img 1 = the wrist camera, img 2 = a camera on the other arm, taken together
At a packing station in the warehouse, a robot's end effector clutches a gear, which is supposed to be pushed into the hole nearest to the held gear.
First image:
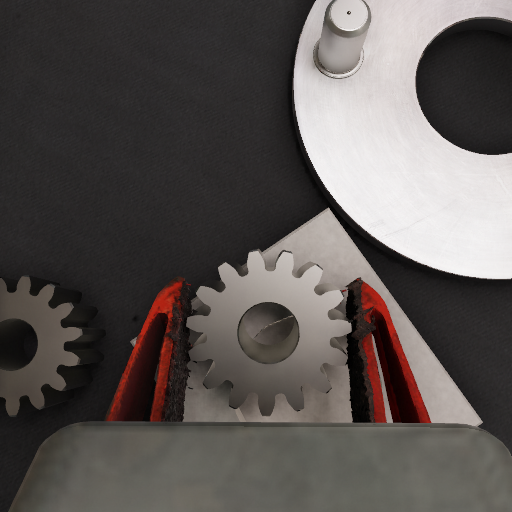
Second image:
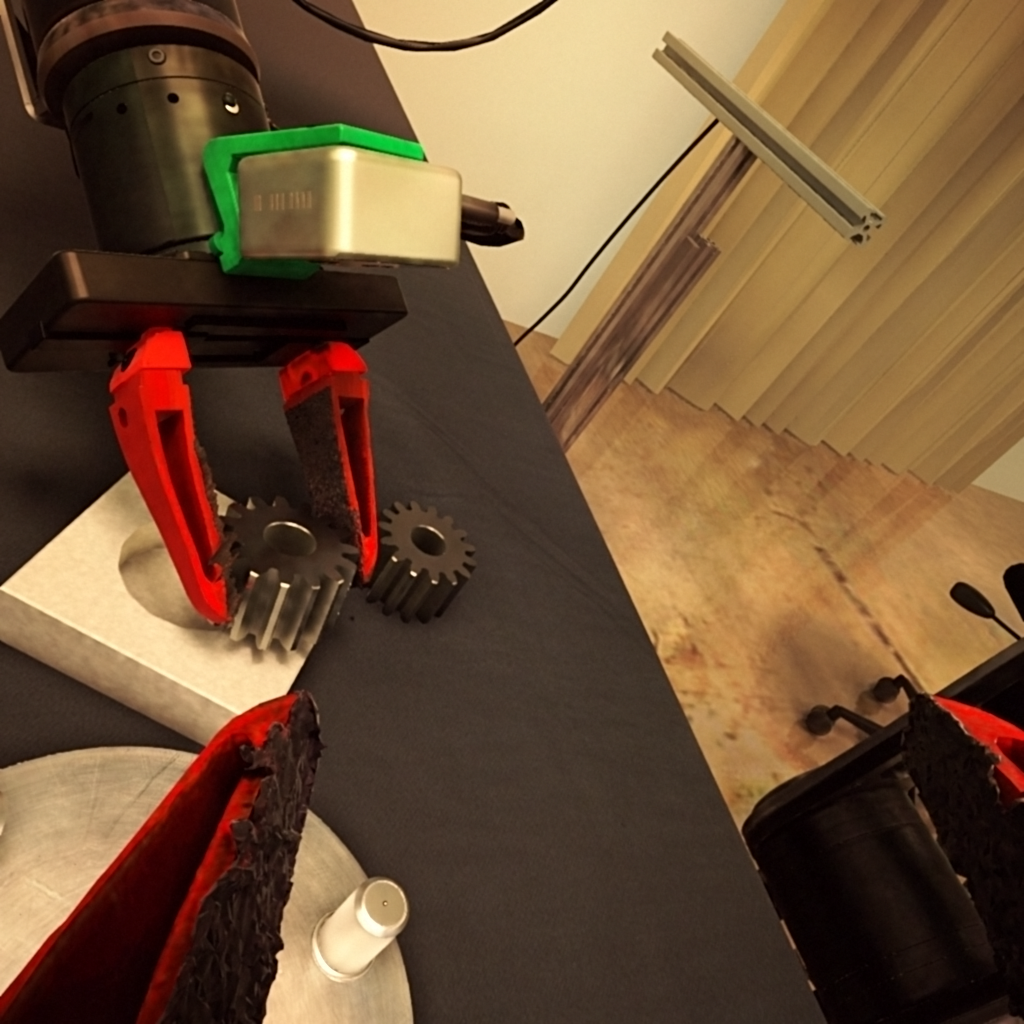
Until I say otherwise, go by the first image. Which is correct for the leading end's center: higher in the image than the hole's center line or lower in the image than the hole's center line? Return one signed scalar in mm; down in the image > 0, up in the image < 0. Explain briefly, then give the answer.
Leading end at (269, 319), hole at (307, 389)
Gap along the axis ≈ 5.7 mm
Pushed straight in, it lands at (268, 320)
Its miss has a component of 69.2 px up in the image
Scale that way ≈ 3.33 px/mm
Offset = 69.2 / 3.33 = 20.8 mm
Final answer: -20.8
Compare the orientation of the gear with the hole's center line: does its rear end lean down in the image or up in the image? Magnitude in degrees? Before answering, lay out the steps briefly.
Leading end at (269, 319)
20 mm back along its center line: (268, 329)
If it were straight, that would be at (269, 317)
The difference has a component of 12.8 px down in the image
At about 3.85 px/mm, that's 12.8 / 3.85 = 3.3 mm
Its rear end leans asin(3.3 / 20) = 9° that way, so its leading end points up in the image
Final answer: down, 9 degrees
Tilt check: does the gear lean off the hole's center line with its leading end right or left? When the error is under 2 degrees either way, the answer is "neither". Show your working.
Leading end at (269, 319)
20 mm back along its center line: (268, 329)
If it were straight, that would be at (269, 317)
The difference has a component of 0.7 px left
At about 3.82 px/mm, that's 0.7 / 3.82 = 0.2 mm
Its rear end leans asin(0.2 / 20) = 1° that way, so its leading end points right
Final answer: neither
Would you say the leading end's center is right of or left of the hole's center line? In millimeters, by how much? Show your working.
Leading end at (269, 319), hole at (307, 389)
Gap along the axis ≈ 5.7 mm
Pushed straight in, it lands at (268, 320)
Its miss has a component of 37.6 px left
Scale that way ≈ 3.28 px/mm
Offset = 37.6 / 3.28 = 11.5 mm
Final answer: left, 11.5 mm
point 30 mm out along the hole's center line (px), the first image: (315, 400)
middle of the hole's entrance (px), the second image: (196, 571)
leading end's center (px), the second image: (268, 602)
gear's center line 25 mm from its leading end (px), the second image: (289, 539)
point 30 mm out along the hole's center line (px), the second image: (226, 505)
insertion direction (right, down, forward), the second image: [-0.50, 0.67, 0.55]
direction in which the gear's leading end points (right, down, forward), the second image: [-0.40, 0.78, 0.48]
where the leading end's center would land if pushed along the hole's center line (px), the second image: (261, 613)
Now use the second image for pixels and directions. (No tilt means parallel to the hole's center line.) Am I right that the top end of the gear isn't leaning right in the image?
Yes
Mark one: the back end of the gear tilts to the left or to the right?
left
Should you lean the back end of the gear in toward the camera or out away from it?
toward
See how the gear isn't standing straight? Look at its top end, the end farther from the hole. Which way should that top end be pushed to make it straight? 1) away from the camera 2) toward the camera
2
